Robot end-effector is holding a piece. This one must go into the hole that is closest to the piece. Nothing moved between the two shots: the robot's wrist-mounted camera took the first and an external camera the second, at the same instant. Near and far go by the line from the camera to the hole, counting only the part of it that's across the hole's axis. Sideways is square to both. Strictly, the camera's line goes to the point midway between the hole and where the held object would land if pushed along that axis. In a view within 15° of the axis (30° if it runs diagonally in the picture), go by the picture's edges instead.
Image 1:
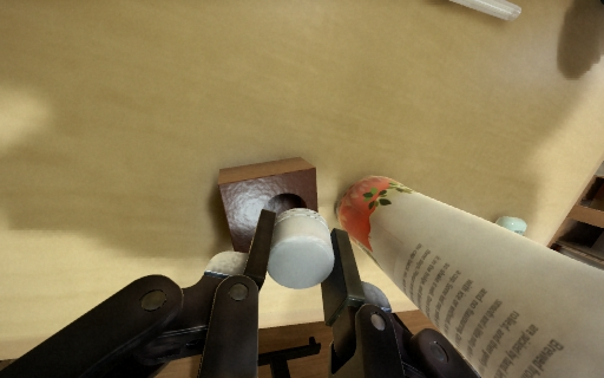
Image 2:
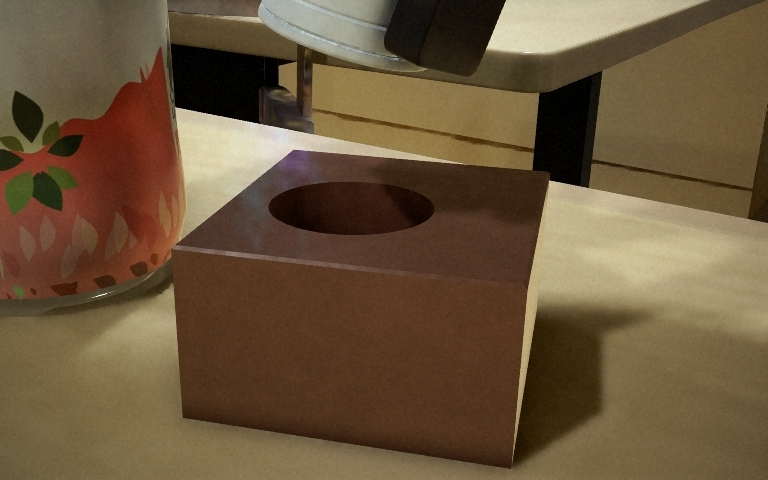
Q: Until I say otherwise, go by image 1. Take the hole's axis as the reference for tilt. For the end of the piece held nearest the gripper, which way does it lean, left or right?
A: left
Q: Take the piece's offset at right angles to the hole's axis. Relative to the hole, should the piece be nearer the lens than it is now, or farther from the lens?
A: Farther
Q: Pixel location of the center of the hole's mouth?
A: (284, 215)
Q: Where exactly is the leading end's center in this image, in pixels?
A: (299, 233)
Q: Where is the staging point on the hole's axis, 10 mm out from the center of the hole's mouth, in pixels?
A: (288, 222)
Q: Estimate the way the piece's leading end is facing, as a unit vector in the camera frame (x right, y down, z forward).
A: [-0.05, -0.39, 0.92]
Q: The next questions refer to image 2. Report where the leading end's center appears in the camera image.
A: (345, 40)
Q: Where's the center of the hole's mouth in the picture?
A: (351, 205)
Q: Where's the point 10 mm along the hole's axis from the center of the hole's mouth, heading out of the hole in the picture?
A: (352, 156)
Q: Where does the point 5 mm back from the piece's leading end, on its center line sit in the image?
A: (352, 13)
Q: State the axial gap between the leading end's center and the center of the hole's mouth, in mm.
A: 33.0
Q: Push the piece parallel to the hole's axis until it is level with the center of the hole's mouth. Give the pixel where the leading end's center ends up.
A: (343, 215)
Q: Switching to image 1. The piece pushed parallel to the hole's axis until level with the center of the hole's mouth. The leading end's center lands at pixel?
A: (283, 207)
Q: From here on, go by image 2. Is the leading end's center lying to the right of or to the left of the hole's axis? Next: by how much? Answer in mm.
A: 1.5 mm left
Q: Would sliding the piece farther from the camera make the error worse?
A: No
